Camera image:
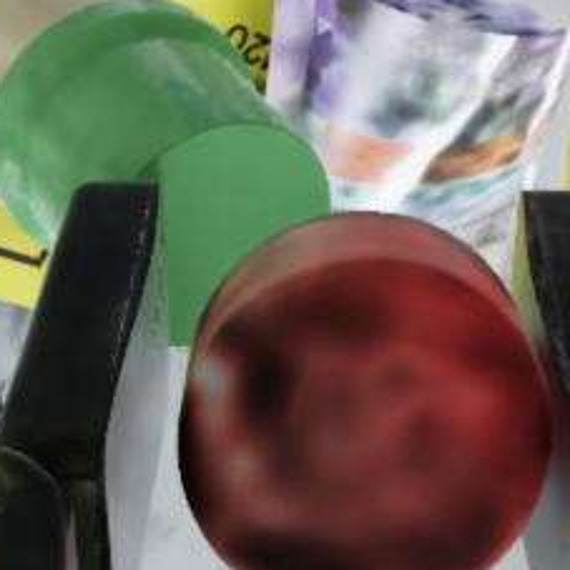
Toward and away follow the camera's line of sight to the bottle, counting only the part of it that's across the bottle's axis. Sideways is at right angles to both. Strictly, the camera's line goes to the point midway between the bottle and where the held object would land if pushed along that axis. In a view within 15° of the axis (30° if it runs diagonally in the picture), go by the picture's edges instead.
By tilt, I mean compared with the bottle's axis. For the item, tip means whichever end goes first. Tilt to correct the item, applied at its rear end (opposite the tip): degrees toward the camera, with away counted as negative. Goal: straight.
-28°
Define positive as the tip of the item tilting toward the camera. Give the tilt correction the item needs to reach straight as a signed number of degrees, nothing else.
28
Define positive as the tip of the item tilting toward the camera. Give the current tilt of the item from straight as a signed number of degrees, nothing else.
-28
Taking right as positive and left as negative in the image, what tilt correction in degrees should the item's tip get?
-11°
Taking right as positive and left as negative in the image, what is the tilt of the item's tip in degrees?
11°
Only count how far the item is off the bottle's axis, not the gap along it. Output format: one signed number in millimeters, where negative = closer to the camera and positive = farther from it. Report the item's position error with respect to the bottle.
-3
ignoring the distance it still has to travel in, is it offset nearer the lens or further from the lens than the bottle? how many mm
nearer the lens, 3 mm
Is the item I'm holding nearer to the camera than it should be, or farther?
It's nearer than it should be.
